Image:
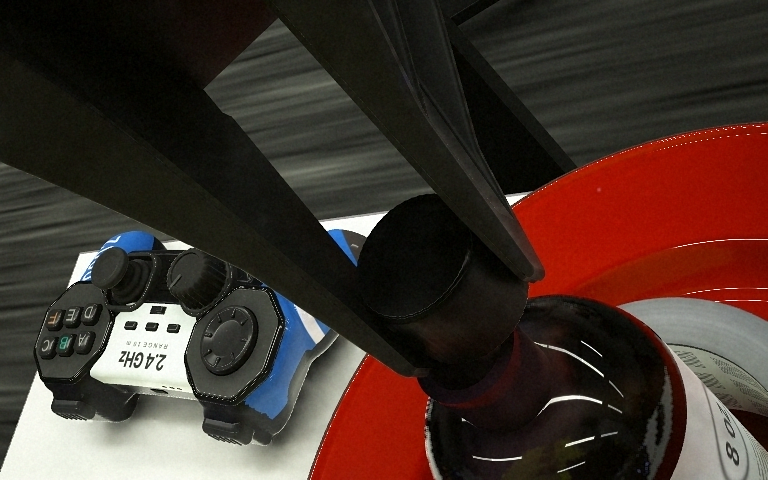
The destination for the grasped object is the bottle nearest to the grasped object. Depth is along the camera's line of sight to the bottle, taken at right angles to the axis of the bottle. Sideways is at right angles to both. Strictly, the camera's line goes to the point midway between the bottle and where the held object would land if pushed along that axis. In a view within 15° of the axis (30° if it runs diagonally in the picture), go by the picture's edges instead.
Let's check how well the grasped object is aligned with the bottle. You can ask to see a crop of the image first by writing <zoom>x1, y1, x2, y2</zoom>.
<zoom>350, 160, 670, 480</zoom>
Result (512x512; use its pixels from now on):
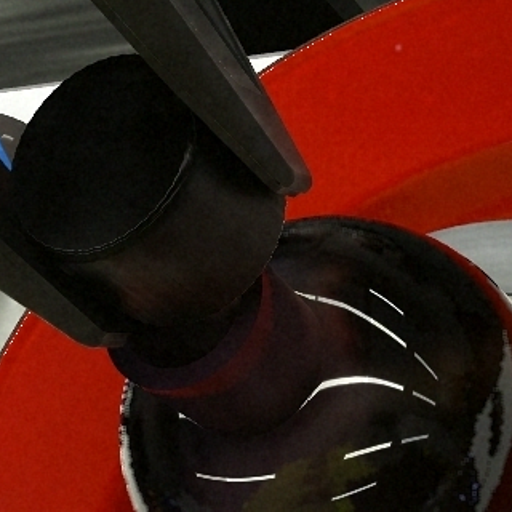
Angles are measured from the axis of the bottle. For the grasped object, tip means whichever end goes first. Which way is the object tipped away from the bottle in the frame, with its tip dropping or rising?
rising
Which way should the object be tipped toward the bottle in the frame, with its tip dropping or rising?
dropping
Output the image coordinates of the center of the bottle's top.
(180, 304)
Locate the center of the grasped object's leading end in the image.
(190, 223)
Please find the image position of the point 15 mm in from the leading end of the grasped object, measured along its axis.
(123, 174)
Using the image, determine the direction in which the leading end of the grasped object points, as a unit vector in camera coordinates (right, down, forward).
[0.57, 0.42, 0.71]
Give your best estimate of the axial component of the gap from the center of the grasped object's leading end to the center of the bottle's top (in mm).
3.9 mm
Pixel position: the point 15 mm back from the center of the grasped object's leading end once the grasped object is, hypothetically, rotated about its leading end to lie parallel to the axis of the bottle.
(125, 167)
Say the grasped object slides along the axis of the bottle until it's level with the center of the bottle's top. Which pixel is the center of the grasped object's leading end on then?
(205, 237)
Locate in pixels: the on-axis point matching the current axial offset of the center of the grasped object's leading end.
(164, 291)
